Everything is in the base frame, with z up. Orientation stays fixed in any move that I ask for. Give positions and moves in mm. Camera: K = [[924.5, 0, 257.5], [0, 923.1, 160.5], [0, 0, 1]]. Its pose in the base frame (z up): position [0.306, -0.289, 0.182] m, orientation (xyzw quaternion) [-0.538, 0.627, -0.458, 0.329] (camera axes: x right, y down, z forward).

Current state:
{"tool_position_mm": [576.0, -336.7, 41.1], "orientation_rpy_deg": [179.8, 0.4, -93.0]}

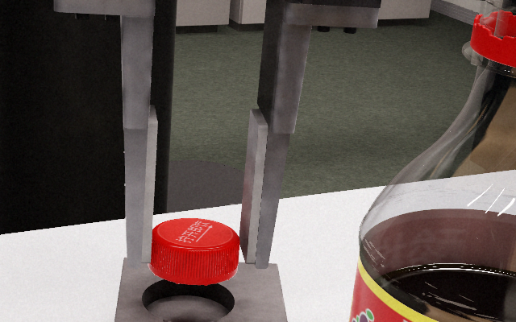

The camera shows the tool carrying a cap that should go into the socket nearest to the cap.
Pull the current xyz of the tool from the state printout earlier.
[576.0, -336.7, 41.1]
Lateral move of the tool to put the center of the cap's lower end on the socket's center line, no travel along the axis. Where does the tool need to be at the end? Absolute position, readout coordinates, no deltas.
[580.2, -336.6, 41.1]
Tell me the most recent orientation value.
[179.8, 0.4, -93.0]
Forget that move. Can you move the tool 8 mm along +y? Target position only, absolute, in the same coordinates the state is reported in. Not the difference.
[576.0, -328.7, 41.1]
